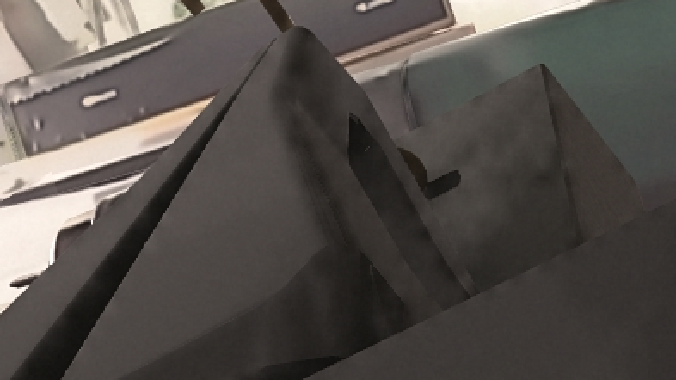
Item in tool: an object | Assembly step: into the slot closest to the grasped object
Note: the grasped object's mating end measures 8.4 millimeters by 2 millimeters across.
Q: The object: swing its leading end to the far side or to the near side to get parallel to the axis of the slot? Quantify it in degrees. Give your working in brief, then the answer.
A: If it were straight, the object would be seen about 57° from end-on
It's seen about 67° from end-on
Its rear end leans 67 - 57 = 10° to the far side, so its leading end points to the near side
Final answer: Far side, 10 degrees
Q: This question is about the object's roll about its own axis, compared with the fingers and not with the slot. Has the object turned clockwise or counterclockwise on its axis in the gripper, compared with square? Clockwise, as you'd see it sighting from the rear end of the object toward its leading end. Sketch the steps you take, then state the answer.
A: Across its leading end, its midline runs from [395, 208] to [434, 191]
Square in the fingers, that would run from [395, 211] to [435, 188]
So it's rolled about 11° clockwise
Final answer: Clockwise
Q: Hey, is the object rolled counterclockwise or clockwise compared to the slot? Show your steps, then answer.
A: Across its leading end, its midline runs from [395, 208] to [434, 191]
Matched to the slot, that would run from [395, 210] to [435, 189]
So it's rolled about 7° clockwise
Final answer: Clockwise
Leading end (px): [414, 200]
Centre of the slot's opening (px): [429, 191]
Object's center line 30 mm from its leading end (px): [274, 17]
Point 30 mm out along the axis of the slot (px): [287, 26]
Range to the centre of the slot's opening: 13.7 cm
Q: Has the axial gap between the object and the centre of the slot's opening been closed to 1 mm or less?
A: Yes
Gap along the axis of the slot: 0.4 mm
